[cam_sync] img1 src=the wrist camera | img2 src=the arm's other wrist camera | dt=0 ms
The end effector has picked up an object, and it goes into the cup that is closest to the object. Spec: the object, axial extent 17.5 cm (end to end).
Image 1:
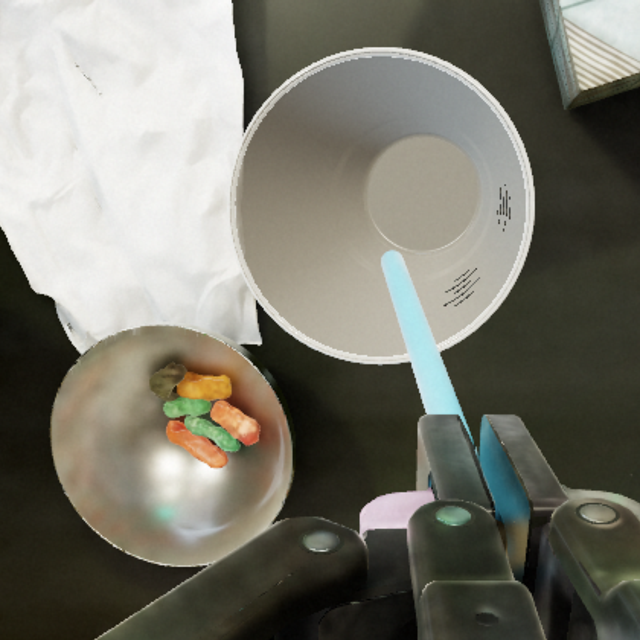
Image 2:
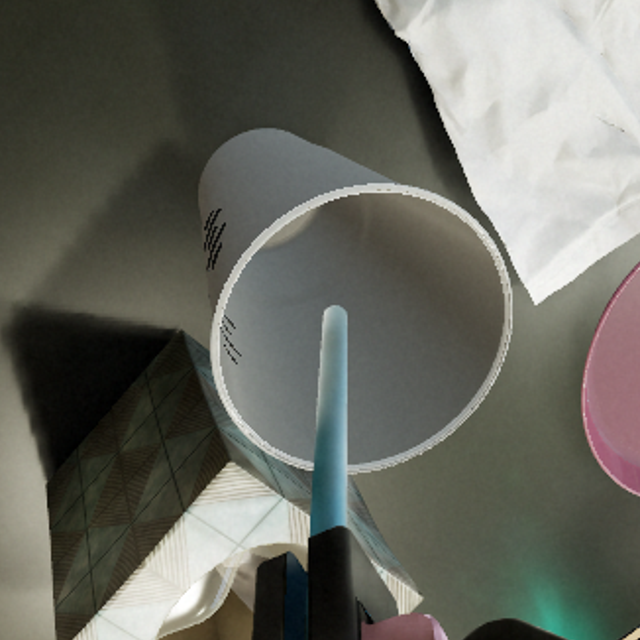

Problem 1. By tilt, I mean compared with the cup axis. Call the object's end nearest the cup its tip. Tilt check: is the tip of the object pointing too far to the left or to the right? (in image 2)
right

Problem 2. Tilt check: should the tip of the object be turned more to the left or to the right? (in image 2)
left

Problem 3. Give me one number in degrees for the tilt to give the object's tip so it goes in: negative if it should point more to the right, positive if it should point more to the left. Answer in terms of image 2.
+16°

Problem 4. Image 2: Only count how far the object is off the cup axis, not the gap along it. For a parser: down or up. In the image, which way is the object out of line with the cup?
up

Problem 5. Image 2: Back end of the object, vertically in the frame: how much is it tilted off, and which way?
4°, up

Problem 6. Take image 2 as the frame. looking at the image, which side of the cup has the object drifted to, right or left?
left

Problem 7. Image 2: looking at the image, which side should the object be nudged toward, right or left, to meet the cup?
right

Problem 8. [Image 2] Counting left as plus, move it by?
-11.1 mm
